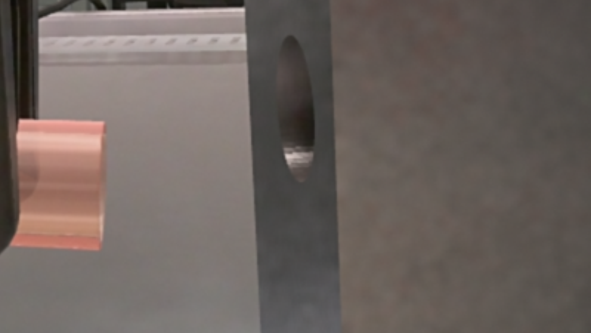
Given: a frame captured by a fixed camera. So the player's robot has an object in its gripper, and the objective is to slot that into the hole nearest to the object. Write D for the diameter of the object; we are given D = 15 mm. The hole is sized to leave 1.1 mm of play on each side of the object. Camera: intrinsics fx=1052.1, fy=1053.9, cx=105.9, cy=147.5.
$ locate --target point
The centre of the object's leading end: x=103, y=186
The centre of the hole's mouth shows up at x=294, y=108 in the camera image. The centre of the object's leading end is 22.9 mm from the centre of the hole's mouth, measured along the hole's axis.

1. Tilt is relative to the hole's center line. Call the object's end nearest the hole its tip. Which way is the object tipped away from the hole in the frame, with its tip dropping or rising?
dropping
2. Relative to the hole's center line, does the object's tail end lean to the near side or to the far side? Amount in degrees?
6.5° to the far side
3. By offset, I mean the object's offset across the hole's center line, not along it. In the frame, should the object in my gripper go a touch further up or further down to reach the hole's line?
up
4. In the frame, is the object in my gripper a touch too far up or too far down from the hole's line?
down
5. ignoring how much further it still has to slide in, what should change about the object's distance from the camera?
make it closer
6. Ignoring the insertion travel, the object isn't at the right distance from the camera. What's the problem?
It's too far from the camera.
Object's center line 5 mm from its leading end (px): x=60, y=184
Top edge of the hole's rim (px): x=287, y=35
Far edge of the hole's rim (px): x=277, y=112
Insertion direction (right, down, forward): [0.99, -0.08, 0.07]
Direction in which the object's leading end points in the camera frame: [1.00, 0.03, -0.05]
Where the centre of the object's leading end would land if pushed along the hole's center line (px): x=296, y=169
